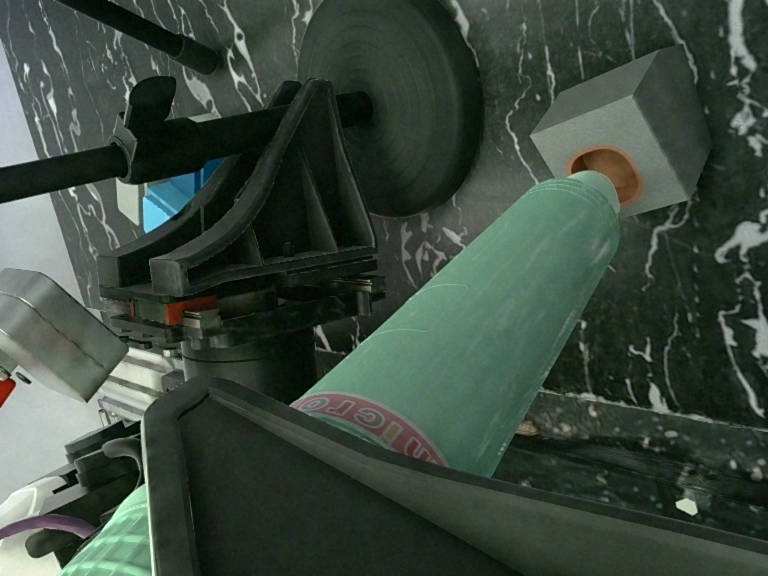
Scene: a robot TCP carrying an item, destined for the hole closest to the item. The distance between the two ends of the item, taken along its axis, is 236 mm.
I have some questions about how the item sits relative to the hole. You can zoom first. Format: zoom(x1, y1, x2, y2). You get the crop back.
zoom(420, 90, 750, 420)
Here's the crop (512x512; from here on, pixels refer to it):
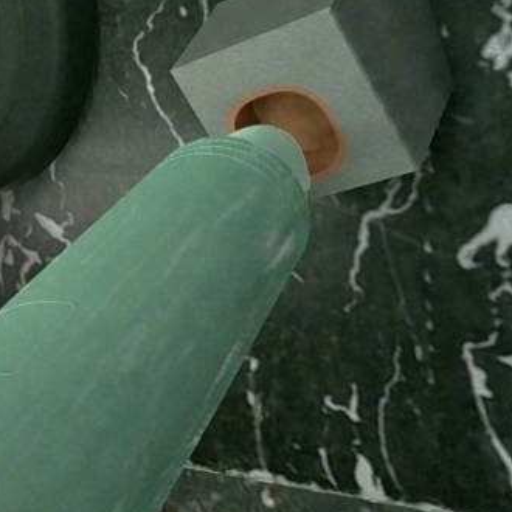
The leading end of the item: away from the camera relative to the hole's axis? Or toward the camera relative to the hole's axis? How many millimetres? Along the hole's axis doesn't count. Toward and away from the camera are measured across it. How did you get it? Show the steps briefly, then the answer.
Leading end at (267, 163), hole at (285, 136)
Gap along the axis ≈ 13.6 mm
Pushed straight in, it lands at (286, 129)
Its miss has a component of 6.7 px toward the camera
Scale that way ≈ 3.7 px/mm
Offset = 6.7 / 3.7 = 1.8 mm
=> Toward, 1.8 mm
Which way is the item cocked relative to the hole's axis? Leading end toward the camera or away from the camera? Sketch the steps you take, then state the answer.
Leading end at (267, 163)
50 mm back along its center line: (206, 240)
If it were straight, that would be at (185, 309)
The difference has a component of 60.4 px toward the camera
At about 3.85 px/mm, that's 60.4 / 3.85 = 15.7 mm
Its back end leans asin(15.7 / 50) = 18° that way, so its leading end points away from the camera
=> Away
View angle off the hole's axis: 37°
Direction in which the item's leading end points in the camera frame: [0.44, -0.38, 0.81]
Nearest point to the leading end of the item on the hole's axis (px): (266, 170)
